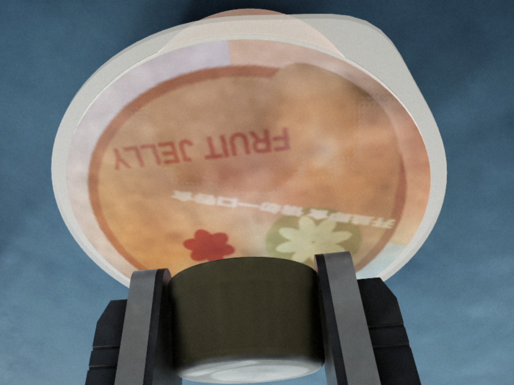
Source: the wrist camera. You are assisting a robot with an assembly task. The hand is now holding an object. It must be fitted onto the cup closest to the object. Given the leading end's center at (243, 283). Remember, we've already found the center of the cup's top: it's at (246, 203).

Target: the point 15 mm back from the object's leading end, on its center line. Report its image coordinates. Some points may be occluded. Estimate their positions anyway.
(247, 357)
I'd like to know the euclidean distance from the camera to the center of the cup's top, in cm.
12.8 cm
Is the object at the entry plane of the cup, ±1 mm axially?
no
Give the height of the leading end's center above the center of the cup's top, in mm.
25 mm
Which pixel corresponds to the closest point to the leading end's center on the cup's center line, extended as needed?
(243, 284)
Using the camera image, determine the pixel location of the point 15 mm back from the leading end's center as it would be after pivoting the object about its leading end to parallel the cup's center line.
(240, 346)
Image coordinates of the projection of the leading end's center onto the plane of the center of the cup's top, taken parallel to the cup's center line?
(246, 203)
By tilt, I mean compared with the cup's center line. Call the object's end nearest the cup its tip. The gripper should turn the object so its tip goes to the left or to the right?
So the tip goes to the right.
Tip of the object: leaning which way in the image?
Left
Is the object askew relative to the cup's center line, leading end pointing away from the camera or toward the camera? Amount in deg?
toward, 20 degrees
